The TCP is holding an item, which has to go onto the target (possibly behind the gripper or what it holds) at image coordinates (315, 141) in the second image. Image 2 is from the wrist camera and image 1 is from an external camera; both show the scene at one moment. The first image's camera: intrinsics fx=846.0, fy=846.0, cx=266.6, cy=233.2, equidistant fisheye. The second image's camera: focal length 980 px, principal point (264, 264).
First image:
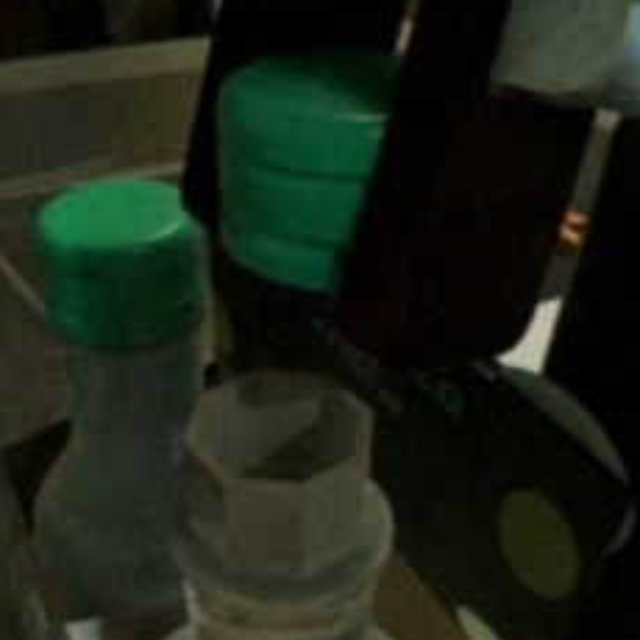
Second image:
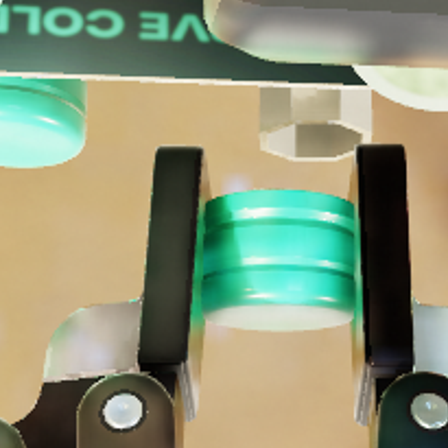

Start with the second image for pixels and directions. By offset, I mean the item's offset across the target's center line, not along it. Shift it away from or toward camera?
Away

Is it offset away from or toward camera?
Toward

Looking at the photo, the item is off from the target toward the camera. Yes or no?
Yes

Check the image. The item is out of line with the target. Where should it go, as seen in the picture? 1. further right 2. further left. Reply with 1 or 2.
1
